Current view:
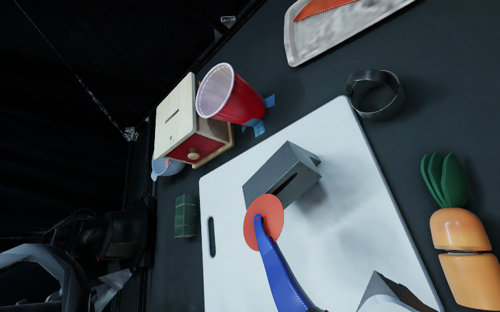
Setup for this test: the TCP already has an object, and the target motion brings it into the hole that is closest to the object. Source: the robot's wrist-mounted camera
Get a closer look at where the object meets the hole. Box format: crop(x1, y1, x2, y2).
crop(190, 82, 420, 312)
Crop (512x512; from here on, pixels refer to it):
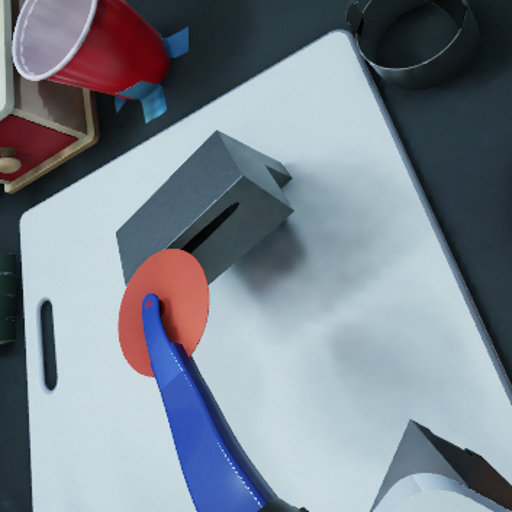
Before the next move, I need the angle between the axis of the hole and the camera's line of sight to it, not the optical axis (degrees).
46°
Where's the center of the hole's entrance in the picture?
[196, 241]
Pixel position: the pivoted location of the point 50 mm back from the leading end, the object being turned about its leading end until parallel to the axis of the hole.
[156, 350]
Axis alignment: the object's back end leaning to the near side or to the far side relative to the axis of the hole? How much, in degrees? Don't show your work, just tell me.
near side, 1°
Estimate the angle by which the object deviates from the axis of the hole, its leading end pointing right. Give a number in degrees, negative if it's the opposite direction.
-11
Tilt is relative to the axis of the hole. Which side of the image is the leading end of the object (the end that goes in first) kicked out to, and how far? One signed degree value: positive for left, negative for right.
11°
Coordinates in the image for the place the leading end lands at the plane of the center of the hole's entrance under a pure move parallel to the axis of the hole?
[137, 263]
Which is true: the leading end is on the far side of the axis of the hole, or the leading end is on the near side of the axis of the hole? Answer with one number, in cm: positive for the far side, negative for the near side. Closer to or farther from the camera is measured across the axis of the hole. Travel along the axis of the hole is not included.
0.36
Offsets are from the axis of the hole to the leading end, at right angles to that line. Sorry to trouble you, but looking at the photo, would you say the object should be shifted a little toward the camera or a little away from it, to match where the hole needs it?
toward
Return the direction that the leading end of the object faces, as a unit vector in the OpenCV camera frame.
[-0.34, -0.49, 0.80]
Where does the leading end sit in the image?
[138, 268]
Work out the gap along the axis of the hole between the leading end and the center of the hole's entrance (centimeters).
0.35 cm
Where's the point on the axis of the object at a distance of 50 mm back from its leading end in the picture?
[177, 341]
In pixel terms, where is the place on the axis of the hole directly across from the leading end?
[198, 246]
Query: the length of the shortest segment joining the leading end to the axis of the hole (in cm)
3.37 cm
